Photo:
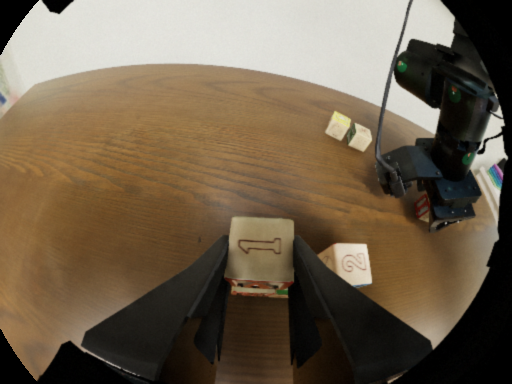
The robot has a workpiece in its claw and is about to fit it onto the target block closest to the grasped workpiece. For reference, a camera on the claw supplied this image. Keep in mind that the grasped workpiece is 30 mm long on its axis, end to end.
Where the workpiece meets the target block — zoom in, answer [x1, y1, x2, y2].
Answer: [220, 230, 320, 330]
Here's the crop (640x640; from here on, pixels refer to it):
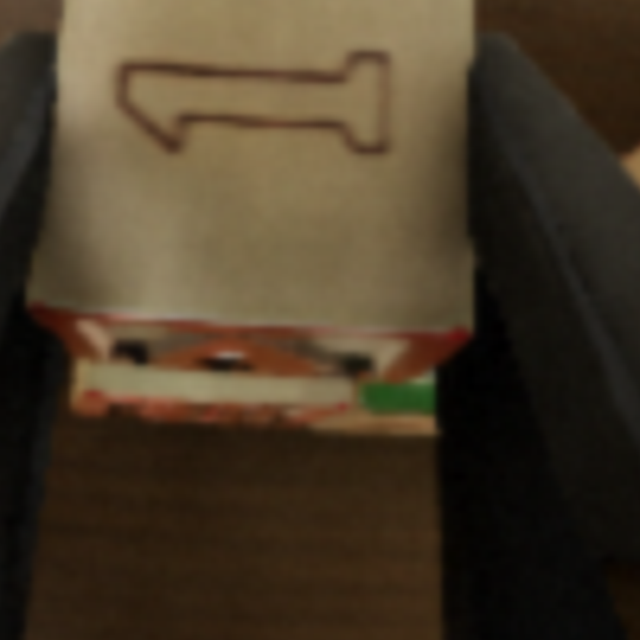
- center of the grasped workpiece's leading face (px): [256, 212]
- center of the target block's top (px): [227, 273]
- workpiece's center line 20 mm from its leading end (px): [260, 152]
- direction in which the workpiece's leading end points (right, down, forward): [0.00, 0.55, 0.83]
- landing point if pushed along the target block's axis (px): [206, 272]
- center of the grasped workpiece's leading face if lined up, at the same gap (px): [281, 213]

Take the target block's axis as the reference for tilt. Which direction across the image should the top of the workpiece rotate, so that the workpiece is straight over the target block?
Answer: Right

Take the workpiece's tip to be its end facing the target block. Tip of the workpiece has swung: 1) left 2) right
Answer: 2

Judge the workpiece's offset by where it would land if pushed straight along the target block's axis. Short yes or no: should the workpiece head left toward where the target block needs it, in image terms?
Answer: No

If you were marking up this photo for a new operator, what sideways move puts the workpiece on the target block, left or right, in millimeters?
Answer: Right, 2 mm

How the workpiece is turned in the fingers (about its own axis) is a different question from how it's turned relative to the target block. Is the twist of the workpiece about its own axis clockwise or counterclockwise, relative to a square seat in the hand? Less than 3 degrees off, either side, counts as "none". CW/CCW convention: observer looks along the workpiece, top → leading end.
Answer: none

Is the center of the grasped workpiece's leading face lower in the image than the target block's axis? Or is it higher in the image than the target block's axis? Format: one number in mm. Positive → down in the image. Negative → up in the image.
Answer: 0
